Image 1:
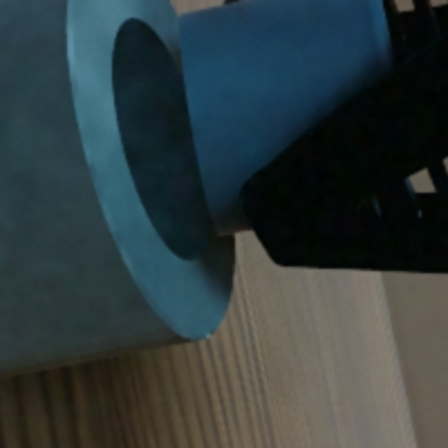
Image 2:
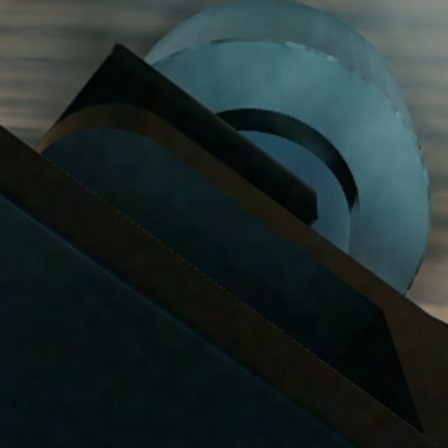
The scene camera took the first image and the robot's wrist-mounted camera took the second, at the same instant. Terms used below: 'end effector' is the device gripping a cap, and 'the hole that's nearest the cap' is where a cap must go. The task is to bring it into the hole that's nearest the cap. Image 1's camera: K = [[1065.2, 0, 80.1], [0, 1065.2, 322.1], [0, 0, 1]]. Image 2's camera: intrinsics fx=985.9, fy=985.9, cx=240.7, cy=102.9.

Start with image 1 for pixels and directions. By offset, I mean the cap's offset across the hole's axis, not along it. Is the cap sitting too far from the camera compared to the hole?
No

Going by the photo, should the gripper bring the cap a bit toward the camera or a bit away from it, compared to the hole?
A bit away from the camera, 1.7 mm.

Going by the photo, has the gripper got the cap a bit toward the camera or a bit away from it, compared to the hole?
A bit toward the camera, 1.7 mm.

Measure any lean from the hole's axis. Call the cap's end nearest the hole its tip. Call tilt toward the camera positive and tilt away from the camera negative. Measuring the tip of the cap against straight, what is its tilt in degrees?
+12°

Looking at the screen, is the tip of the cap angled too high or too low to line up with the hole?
Too high

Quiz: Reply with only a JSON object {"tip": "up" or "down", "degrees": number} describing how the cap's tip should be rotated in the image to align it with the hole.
{"tip": "down", "degrees": 5}
